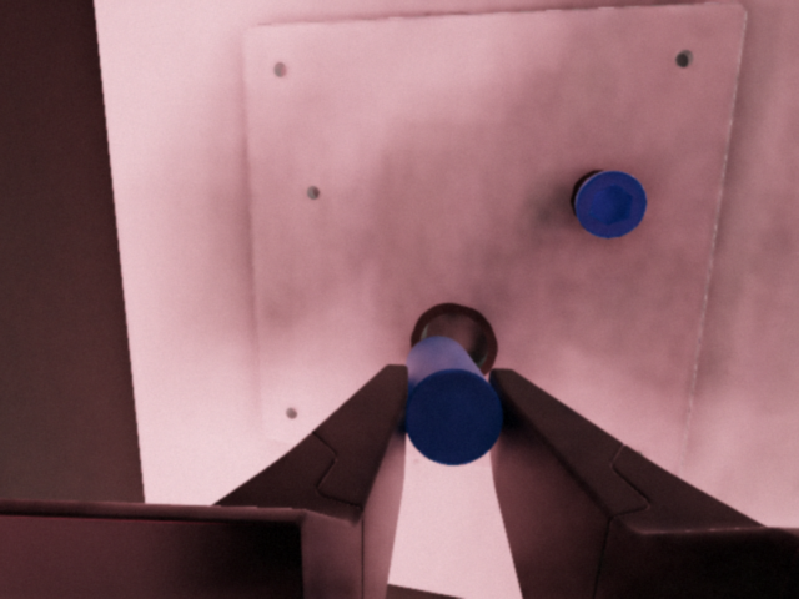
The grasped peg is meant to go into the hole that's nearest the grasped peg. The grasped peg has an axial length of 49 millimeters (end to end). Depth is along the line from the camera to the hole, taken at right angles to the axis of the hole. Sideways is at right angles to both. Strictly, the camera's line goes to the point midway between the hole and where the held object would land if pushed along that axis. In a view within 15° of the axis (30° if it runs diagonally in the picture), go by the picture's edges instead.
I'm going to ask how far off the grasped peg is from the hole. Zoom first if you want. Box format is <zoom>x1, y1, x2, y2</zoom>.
<zoom>200, 260, 530, 590</zoom>
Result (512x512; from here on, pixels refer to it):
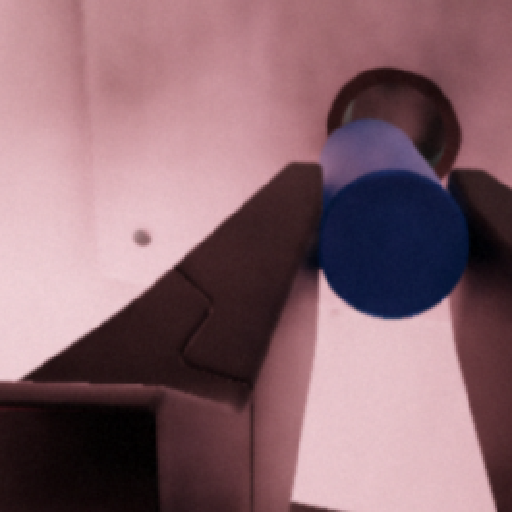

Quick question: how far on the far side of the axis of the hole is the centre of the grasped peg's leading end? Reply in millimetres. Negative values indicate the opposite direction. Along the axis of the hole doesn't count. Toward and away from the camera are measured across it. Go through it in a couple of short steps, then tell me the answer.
Leading end at [368, 166], hole at [392, 134]
Gap along the axis ≈ 3.7 mm
Pushed straight in, it lands at [372, 159]
Its miss has a component of 31.5 px to the far side
Scale that way ≈ 5.73 px/mm
Offset = 31.5 / 5.73 = 5.5 mm
So: 5.5

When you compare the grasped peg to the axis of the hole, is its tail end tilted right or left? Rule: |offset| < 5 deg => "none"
right

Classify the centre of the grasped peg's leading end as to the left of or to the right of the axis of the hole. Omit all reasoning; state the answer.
left

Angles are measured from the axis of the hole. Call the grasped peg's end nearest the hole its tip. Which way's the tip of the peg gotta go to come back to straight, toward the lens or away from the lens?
Toward

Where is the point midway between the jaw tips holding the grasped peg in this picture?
[370, 205]

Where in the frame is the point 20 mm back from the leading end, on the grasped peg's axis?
[375, 190]

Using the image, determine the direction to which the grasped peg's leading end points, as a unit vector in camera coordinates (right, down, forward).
[0.02, -0.05, 1.00]

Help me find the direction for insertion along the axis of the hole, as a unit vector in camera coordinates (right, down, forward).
[0.24, -0.22, 0.94]

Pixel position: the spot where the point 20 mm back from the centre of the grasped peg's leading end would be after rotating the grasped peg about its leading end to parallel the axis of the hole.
[342, 214]
